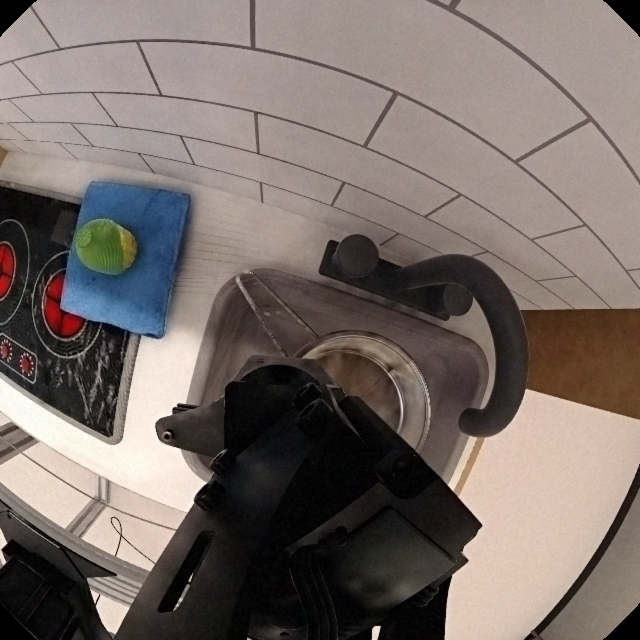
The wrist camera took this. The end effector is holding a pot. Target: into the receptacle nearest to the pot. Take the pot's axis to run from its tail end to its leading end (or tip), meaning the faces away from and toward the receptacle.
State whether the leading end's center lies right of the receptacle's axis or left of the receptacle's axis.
left
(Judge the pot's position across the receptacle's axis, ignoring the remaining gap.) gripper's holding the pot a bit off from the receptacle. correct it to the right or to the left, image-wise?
to the right
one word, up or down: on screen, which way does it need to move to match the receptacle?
down
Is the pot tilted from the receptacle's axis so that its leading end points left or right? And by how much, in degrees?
left, 1.4°
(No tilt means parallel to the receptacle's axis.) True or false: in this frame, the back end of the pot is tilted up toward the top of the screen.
True
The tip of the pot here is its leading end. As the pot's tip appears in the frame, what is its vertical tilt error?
Tip tilted down
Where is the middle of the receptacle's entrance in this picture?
(350, 418)
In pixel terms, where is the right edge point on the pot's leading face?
(403, 406)
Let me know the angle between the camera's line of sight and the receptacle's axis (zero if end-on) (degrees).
24.8°
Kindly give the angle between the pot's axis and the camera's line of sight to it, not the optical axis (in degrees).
14.8°
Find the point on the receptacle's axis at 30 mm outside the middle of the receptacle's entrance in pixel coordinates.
(361, 433)
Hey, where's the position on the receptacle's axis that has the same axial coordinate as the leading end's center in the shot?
(360, 432)
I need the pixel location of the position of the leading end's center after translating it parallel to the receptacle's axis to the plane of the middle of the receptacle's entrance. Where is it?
(336, 400)
